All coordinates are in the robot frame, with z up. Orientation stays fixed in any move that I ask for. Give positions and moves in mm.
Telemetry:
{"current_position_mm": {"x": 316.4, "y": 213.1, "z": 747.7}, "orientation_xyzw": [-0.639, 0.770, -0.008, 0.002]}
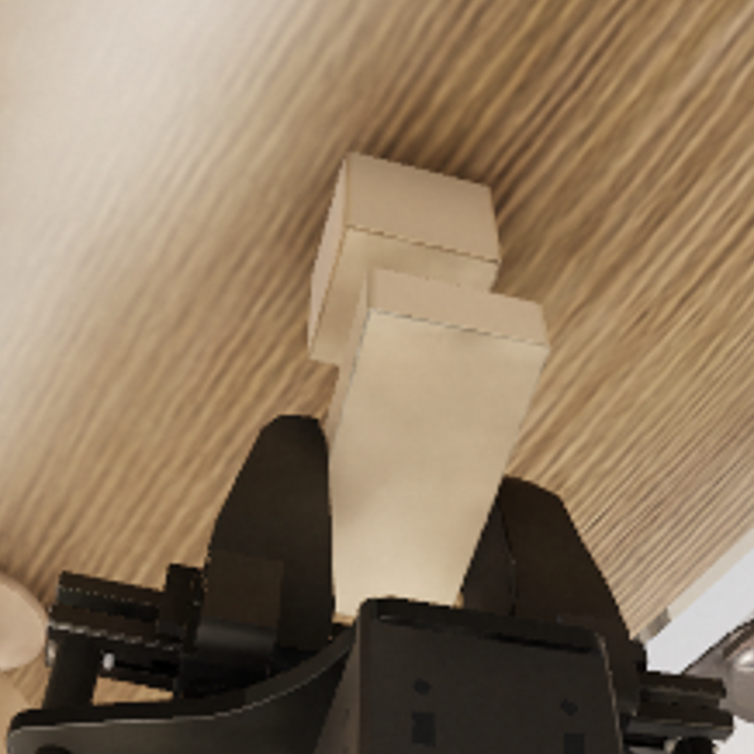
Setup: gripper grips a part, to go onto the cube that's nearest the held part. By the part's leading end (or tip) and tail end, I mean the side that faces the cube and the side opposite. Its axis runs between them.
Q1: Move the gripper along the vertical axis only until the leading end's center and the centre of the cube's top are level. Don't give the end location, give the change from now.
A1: {"x": 0.0, "y": 0.0, "z": -24.1}
